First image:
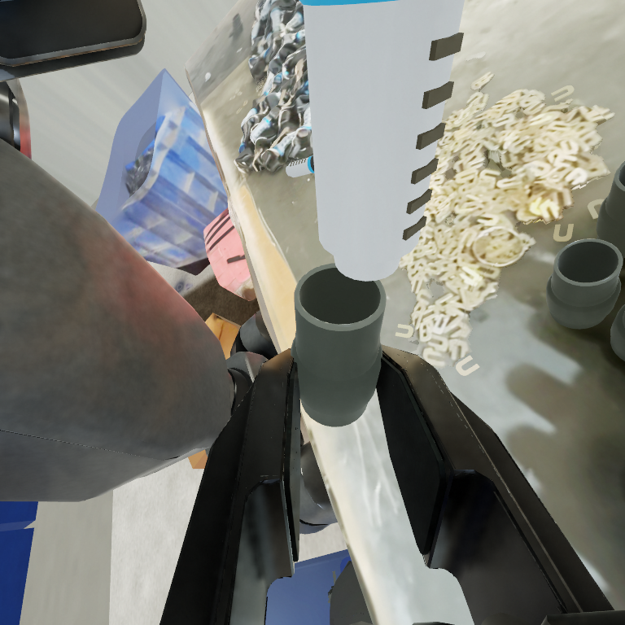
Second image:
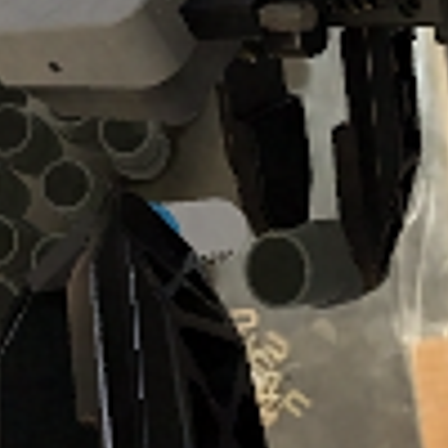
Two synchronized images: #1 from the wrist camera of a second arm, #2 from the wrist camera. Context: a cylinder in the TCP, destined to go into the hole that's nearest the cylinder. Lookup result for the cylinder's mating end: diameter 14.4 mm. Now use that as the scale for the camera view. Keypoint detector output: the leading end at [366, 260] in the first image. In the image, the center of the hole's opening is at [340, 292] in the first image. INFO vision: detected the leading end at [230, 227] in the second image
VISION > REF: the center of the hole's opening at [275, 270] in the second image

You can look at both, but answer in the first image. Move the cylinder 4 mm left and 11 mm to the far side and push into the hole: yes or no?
No. Tilt the cylinder's tail end 3° right, pivoting on its leading end. Then make that move, and slide it straight in.
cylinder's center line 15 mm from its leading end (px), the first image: [372, 163]
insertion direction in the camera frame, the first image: [0.03, 0.67, 0.74]
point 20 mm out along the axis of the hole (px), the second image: [231, 278]
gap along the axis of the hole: 19 mm
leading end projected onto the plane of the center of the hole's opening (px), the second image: [271, 223]
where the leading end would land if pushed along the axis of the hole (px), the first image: [358, 333]
